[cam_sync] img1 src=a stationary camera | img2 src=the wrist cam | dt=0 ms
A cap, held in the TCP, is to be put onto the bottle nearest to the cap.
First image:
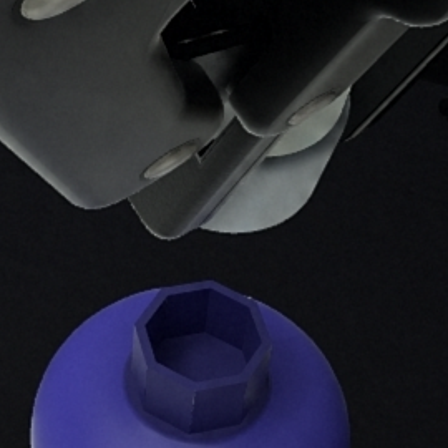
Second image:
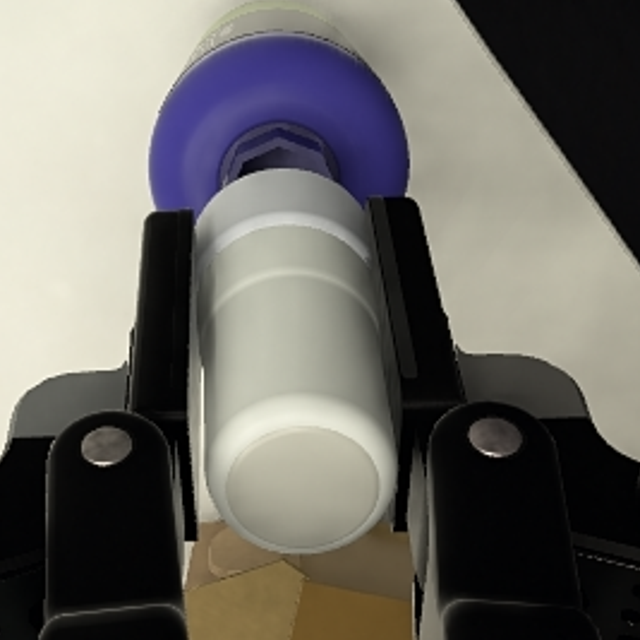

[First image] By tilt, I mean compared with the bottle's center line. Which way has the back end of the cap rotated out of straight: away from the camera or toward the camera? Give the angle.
Toward the camera, 8°
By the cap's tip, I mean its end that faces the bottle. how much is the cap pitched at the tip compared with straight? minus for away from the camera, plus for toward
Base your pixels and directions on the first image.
-8°
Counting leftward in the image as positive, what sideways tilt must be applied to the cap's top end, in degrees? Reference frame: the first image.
9°
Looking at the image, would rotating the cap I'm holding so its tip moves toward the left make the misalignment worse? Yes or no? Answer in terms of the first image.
Yes
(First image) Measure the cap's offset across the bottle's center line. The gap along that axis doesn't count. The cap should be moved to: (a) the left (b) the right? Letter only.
b
